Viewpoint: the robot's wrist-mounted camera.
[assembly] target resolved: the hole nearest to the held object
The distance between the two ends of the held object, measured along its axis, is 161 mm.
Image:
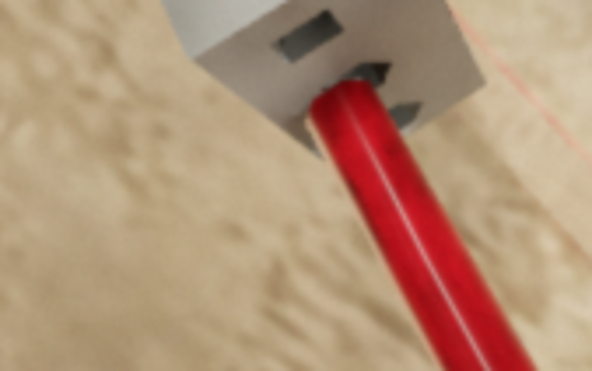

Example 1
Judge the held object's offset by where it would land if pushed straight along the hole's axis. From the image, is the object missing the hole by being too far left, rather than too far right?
Yes
